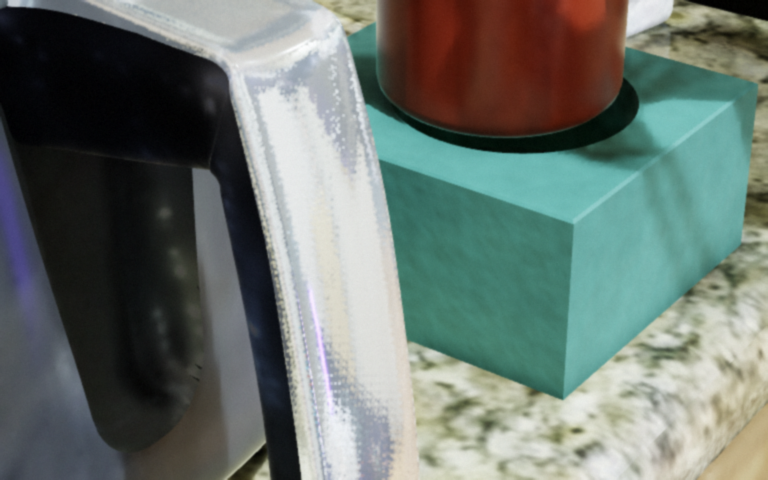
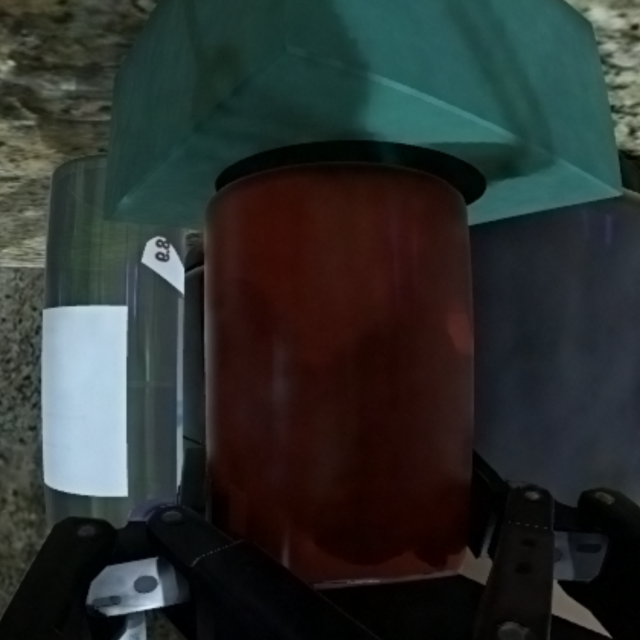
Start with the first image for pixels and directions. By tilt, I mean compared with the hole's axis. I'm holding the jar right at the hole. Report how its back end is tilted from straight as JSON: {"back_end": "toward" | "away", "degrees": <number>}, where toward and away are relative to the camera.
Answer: {"back_end": "toward", "degrees": 2}

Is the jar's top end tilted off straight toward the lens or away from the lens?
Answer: Toward the lens, 2 degrees.

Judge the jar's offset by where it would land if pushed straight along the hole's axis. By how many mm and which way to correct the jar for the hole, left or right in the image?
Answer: 5 mm right

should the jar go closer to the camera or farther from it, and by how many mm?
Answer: closer to the camera, 4 mm
